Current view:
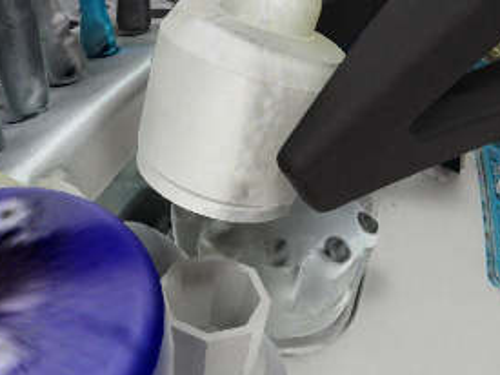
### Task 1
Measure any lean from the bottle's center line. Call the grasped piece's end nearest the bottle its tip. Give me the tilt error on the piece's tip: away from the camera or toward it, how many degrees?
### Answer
Toward the camera, 4.6°

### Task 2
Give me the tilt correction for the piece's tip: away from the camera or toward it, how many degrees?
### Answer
Away from the camera, 4.6°

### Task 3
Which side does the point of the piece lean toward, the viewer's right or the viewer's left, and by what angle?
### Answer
The viewer's left, 11.6°

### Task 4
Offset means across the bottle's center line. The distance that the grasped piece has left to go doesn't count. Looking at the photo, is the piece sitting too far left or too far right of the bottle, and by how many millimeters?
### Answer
Too far left, 0.8 mm

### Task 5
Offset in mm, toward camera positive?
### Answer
-6.0 mm

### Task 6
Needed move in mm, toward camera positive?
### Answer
6.0 mm

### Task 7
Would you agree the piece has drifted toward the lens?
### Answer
No
